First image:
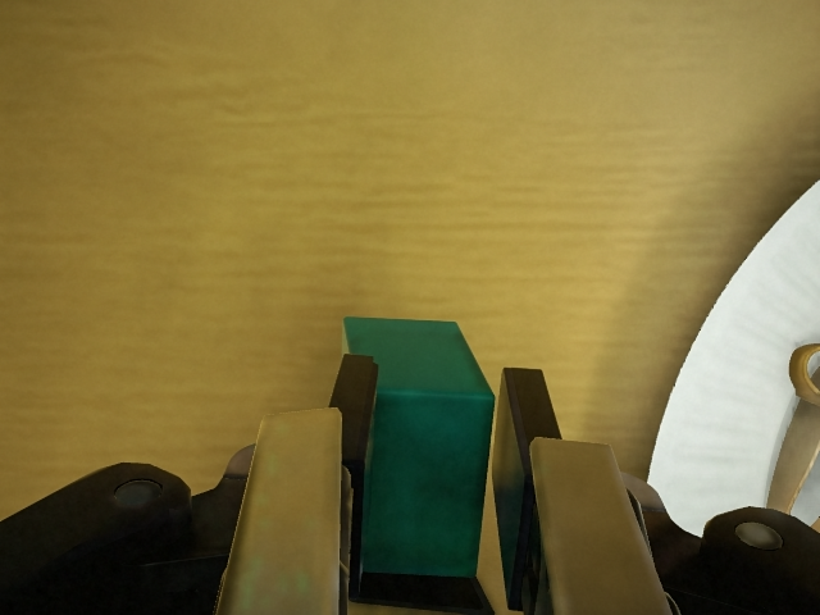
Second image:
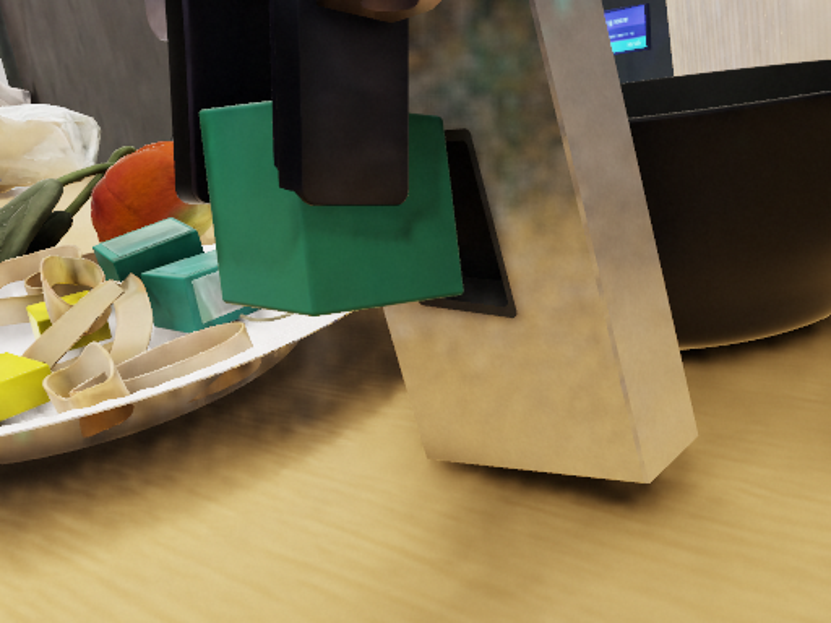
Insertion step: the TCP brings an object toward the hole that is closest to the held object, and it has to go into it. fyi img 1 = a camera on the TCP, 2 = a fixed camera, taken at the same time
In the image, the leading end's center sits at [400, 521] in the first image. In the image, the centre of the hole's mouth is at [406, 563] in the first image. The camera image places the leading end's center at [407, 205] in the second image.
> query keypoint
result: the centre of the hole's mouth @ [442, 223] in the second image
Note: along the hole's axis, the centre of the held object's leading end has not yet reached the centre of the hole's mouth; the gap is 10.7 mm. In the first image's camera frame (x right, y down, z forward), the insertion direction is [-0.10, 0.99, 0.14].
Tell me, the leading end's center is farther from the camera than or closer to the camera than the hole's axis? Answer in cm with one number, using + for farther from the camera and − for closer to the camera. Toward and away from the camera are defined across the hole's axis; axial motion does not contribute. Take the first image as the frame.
-0.60
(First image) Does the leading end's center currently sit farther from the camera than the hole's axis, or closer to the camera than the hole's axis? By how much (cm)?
0.60 cm closer
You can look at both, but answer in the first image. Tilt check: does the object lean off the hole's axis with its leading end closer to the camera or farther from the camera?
Farther
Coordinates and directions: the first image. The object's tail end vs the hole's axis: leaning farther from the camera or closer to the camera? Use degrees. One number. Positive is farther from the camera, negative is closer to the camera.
-14
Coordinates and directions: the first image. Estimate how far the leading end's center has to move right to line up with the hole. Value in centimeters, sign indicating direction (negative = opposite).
0.19
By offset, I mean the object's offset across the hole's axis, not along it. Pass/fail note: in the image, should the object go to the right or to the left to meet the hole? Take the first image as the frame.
To the right
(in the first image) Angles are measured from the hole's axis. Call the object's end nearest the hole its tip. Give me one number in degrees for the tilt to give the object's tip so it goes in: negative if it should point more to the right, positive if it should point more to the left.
+3°
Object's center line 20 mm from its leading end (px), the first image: [404, 426]
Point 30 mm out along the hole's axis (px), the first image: [422, 413]
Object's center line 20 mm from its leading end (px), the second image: [326, 202]
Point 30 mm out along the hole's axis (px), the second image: [325, 265]
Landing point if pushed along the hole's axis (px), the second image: [446, 193]
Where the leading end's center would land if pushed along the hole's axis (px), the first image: [395, 576]
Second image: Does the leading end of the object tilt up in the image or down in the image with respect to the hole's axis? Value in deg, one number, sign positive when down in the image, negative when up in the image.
12
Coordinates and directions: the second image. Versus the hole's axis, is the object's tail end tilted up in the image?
Yes
